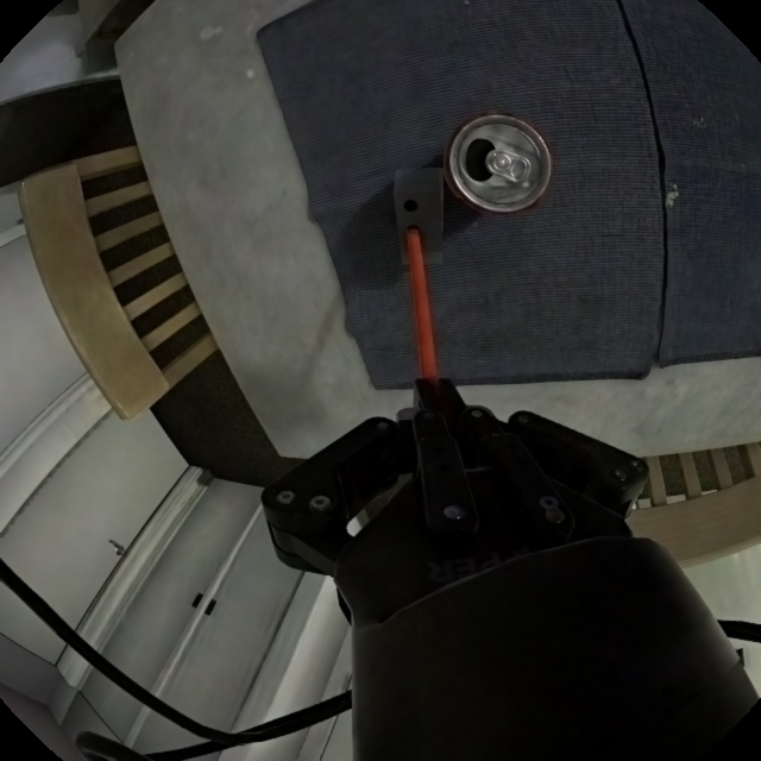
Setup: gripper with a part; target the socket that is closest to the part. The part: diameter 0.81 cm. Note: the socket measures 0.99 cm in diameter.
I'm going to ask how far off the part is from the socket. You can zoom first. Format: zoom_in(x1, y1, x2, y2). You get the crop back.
zoom_in(350, 190, 470, 310)
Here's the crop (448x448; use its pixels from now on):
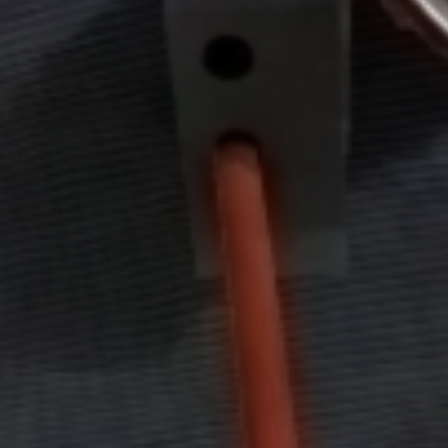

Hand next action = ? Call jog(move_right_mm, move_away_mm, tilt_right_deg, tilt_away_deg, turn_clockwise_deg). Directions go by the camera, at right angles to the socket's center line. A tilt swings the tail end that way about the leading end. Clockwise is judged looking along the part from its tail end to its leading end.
jog(0.3, 4.4, -6, -9, 0)
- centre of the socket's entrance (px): (236, 151)
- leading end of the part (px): (234, 154)
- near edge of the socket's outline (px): (237, 130)
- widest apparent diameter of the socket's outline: 51 px
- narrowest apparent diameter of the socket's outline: 40 px
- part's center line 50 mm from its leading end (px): (260, 360)
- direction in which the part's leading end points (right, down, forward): [-0.03, -0.93, 0.37]
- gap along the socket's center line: 7.9 mm
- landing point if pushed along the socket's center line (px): (235, 132)
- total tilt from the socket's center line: 11 deg
